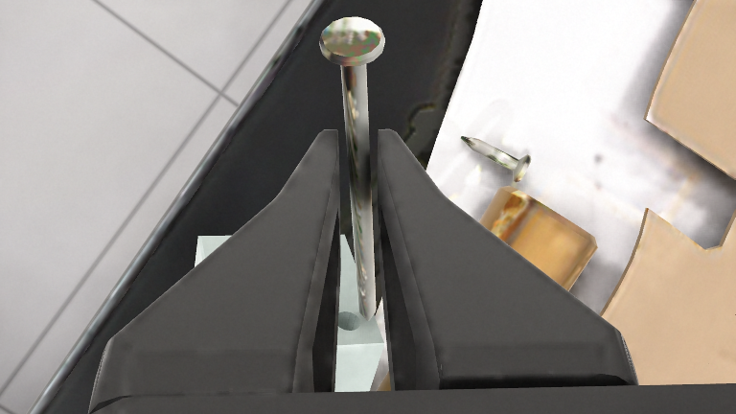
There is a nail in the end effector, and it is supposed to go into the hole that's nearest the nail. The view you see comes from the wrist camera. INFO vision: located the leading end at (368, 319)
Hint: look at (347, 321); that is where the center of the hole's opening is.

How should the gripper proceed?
Swing the nail's tail end 10° right and 19° to the far side, pivoting on its leading end. Shift the nail 4.5 mm left and 1.7 mm to the near side. Then slide it straight in.

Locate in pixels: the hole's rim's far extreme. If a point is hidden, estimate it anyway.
(350, 312)

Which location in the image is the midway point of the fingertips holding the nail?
(358, 156)

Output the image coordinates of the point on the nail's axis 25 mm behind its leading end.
(364, 261)

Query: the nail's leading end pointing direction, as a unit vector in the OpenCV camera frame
[0.03, 0.60, 0.80]

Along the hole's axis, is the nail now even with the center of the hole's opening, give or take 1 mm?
yes

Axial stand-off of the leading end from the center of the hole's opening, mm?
0.6 mm

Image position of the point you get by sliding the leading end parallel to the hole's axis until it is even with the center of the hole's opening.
(367, 321)
